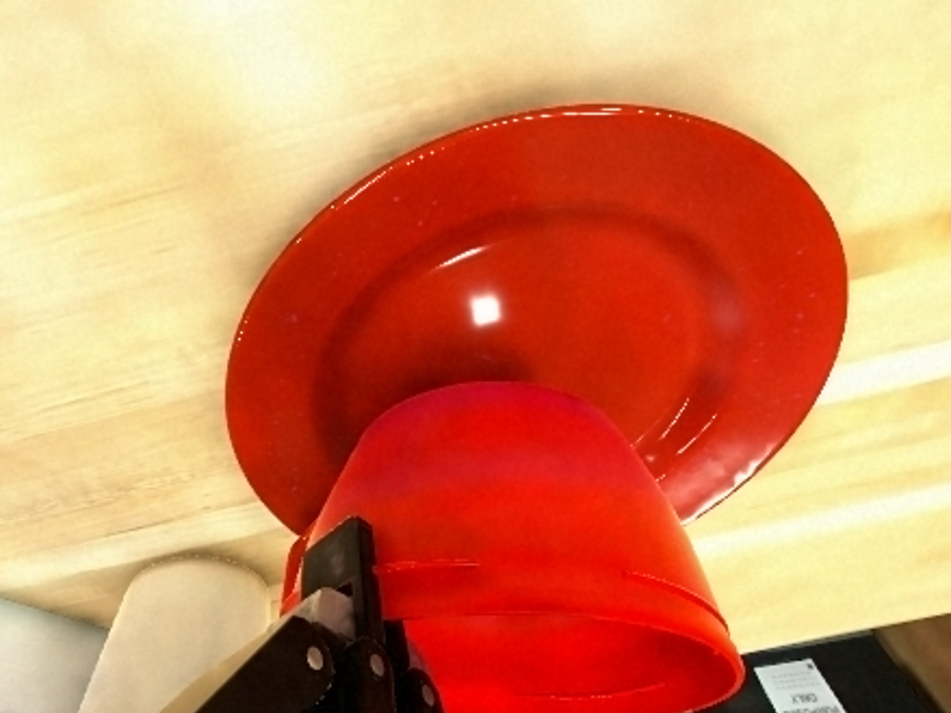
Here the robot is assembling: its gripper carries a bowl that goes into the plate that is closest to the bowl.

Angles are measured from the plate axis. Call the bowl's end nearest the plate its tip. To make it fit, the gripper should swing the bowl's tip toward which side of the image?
Left
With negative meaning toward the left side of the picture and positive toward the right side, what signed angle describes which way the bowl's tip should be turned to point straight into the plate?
-11°
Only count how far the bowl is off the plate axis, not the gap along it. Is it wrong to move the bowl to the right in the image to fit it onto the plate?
No
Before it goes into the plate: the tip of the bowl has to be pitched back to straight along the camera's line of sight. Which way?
Away from the lens
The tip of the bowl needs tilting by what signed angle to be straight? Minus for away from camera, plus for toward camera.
-7°
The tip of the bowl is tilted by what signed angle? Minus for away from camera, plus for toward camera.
+7°
